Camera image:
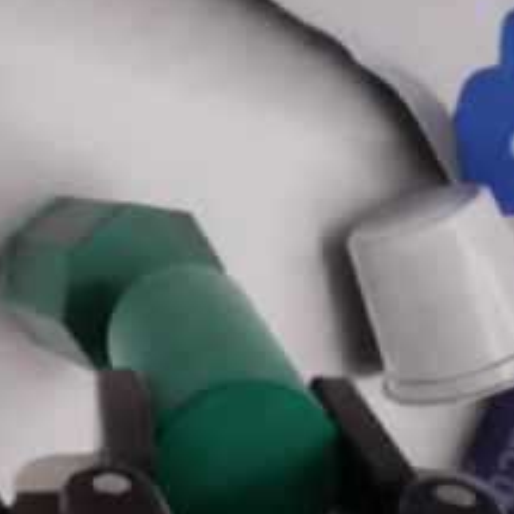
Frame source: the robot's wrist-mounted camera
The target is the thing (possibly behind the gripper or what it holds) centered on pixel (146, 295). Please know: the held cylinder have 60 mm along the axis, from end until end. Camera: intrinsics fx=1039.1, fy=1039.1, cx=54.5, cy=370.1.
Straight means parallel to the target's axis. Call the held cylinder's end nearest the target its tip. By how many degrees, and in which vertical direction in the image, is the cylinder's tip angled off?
14° up
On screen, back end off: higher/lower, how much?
Lower, 14°
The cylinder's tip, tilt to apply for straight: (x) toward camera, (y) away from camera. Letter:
x
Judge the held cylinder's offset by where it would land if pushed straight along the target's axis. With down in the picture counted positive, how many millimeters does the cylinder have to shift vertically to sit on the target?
-5.7 mm
